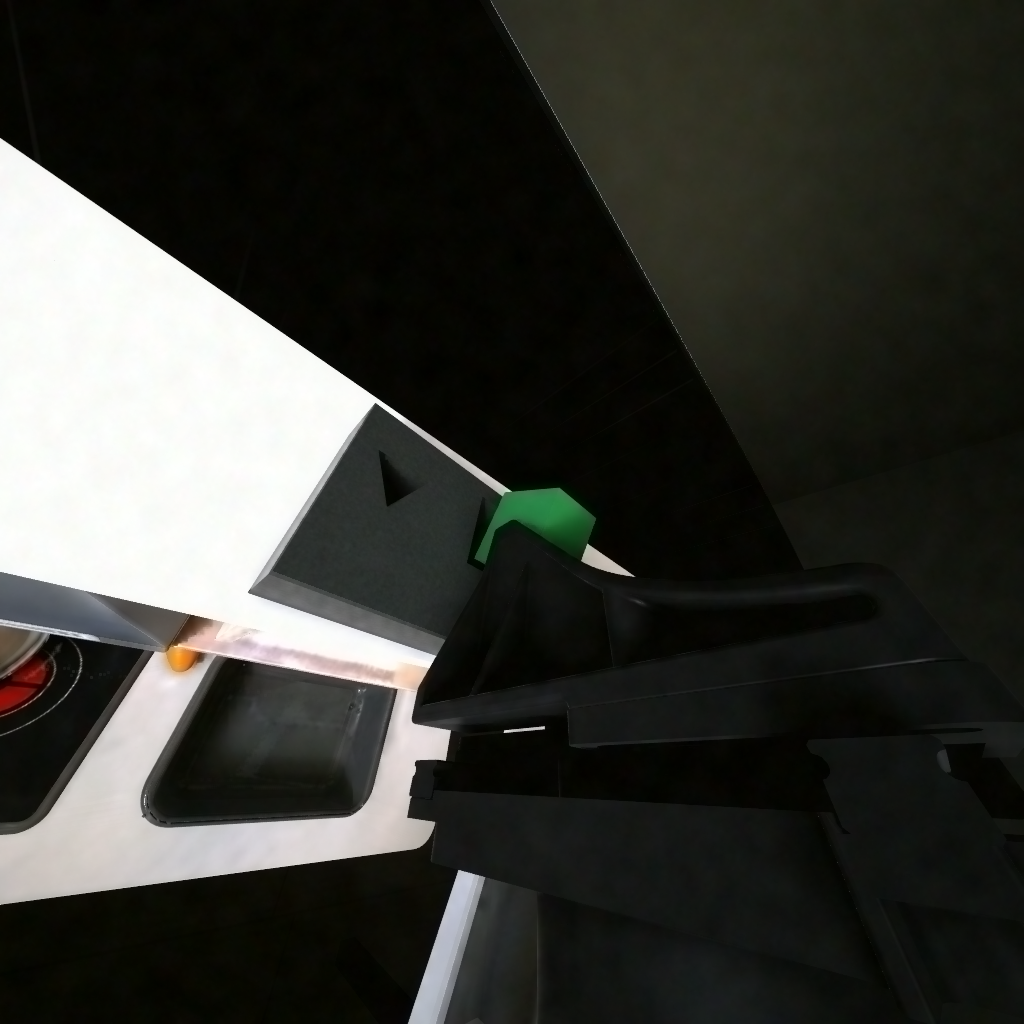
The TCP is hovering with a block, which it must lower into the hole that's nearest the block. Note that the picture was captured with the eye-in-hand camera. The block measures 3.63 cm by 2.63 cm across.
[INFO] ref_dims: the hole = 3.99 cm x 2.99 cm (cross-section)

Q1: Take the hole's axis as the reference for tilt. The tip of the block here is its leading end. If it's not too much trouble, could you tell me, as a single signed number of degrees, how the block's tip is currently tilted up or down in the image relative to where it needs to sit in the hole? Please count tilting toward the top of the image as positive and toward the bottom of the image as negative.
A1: +16°

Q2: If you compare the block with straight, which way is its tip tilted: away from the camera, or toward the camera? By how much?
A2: Away from the camera, 17 degrees

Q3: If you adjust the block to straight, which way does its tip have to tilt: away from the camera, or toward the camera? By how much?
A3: Toward the camera, 17 degrees
